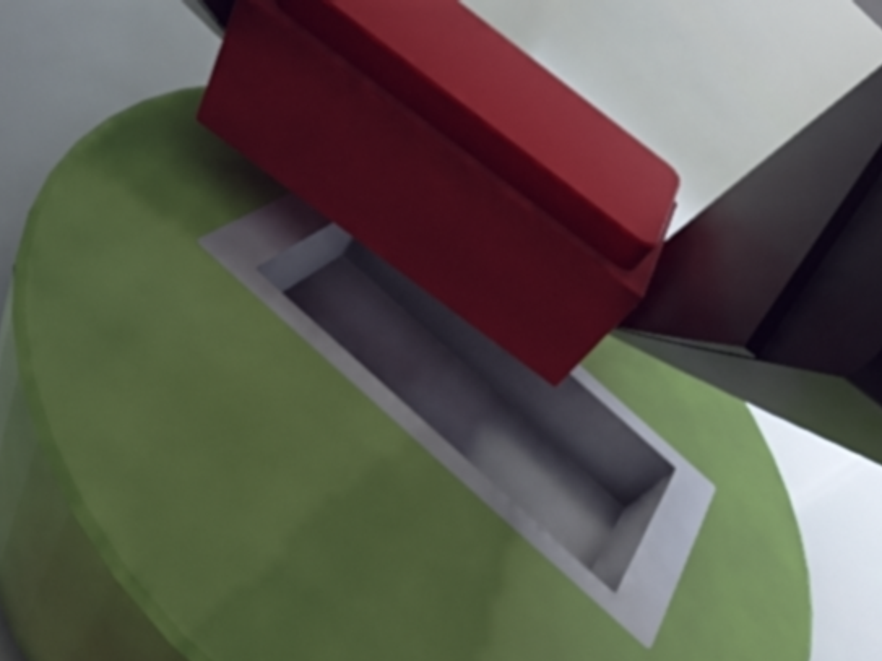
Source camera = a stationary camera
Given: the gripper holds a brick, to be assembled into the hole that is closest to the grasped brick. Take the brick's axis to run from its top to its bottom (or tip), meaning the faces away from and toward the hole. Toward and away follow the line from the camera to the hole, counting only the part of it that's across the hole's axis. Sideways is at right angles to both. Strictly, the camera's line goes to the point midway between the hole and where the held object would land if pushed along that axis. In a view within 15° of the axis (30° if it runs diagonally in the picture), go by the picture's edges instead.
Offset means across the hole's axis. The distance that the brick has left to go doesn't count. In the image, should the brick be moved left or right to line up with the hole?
Right
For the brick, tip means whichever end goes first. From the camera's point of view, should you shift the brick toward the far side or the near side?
The near side
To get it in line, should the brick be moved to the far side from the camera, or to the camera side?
To the camera side, 17.4 mm.
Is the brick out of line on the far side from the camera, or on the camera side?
On the far side from the camera, 17.4 mm.
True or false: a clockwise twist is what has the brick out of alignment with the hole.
False
